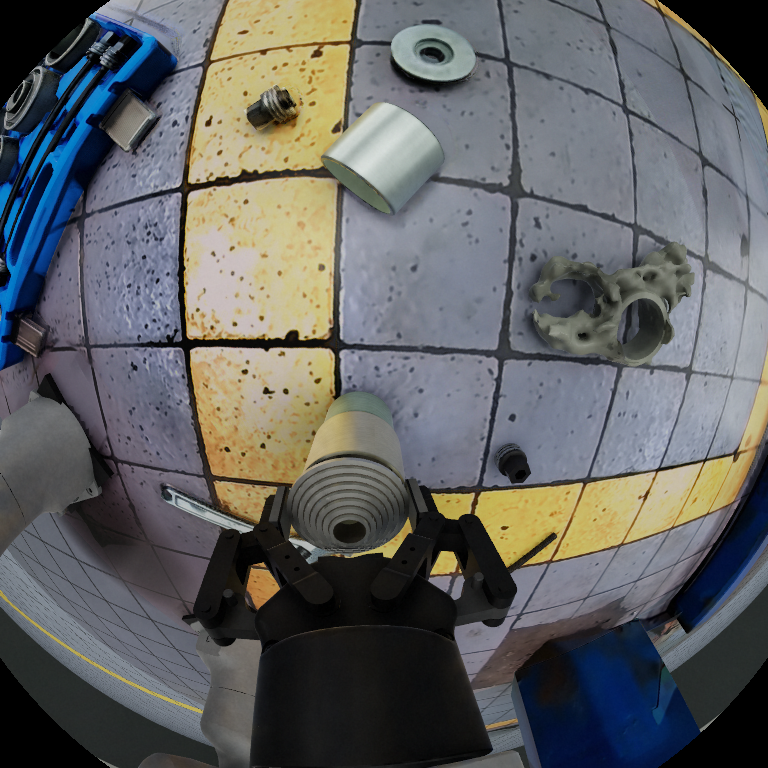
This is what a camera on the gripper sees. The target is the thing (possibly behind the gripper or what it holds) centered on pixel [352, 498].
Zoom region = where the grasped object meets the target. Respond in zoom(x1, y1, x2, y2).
zoom(250, 410, 460, 620)
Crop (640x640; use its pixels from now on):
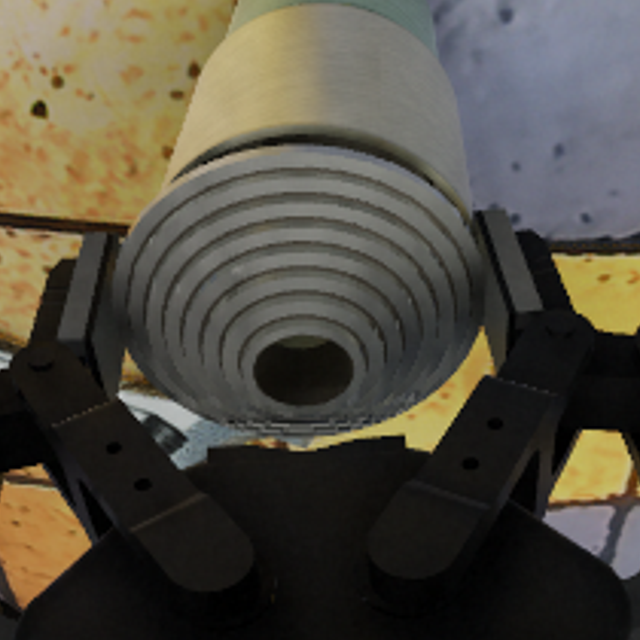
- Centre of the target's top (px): (312, 270)
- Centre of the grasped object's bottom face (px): (299, 301)
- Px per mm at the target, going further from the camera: 3.7
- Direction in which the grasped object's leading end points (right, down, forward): [-0.12, -0.30, 0.95]
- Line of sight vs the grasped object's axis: 39 degrees
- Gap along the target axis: 7.5 mm
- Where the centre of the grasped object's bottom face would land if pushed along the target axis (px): (301, 278)

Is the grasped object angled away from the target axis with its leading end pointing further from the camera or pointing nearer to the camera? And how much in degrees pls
Further, 2 degrees

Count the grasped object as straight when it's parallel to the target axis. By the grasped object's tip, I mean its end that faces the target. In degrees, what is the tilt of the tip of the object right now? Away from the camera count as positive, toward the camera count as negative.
+2°

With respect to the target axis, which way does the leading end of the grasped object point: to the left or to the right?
Left

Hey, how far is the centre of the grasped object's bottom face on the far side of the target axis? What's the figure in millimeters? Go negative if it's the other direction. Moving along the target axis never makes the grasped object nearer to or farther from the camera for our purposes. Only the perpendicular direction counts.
2.7
